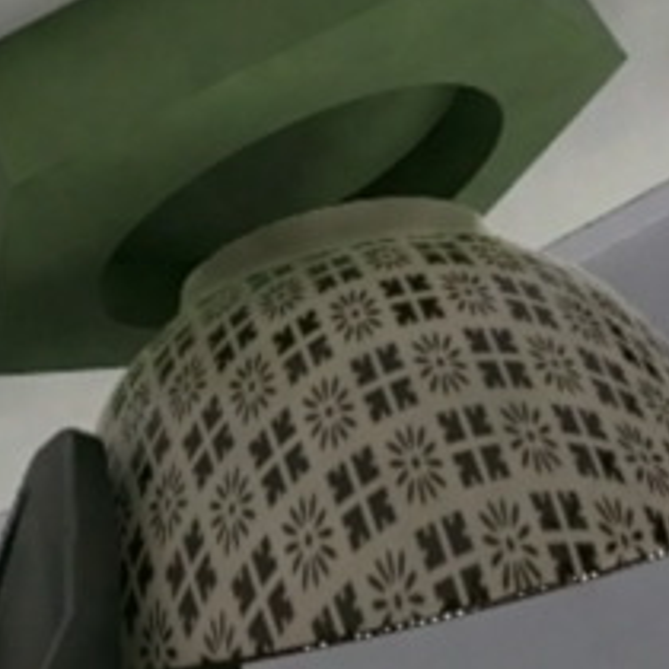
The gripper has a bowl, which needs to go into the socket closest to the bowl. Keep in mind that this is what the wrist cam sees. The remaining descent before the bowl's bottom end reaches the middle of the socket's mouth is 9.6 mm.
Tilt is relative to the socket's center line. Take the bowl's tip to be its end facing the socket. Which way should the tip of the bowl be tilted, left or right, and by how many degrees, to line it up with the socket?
Left, 12 degrees

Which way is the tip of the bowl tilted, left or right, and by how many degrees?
Right, 12 degrees

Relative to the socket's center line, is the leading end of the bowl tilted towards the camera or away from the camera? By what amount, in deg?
3° away

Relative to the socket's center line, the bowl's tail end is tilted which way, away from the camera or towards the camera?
towards
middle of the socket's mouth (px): (307, 220)
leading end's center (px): (335, 266)
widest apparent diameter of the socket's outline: 447 px
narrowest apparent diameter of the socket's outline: 158 px
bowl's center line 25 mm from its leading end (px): (369, 405)
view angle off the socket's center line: 70°
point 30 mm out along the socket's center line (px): (384, 372)
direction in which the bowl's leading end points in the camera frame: [-0.21, -0.88, 0.42]
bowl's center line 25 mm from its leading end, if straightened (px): (400, 395)
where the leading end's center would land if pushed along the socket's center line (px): (311, 218)
